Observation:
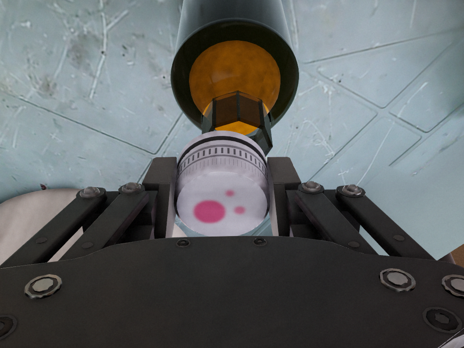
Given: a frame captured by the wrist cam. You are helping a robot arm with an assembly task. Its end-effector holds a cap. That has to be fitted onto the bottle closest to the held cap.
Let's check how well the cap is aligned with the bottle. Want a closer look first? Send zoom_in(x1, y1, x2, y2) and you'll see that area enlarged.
zoom_in(150, 100, 320, 270)
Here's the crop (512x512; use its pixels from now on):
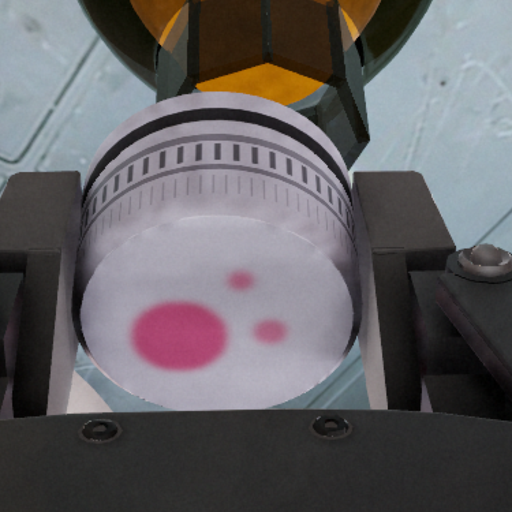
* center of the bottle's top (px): (262, 136)
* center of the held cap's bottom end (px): (217, 203)
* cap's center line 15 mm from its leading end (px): (217, 297)
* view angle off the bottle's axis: 41°
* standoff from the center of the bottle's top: 7.0 mm
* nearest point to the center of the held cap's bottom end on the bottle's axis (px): (263, 180)
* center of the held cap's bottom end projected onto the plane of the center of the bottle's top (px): (217, 160)

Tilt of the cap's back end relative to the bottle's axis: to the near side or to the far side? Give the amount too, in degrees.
near side, 6°

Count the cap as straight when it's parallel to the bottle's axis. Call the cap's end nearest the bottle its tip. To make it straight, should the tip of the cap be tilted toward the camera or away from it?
The tip should be tilted 6° toward the camera.

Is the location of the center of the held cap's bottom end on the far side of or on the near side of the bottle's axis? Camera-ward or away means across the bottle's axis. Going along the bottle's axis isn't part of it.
far side

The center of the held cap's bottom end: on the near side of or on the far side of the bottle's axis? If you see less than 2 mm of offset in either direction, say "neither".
far side

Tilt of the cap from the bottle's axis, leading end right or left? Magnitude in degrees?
0°
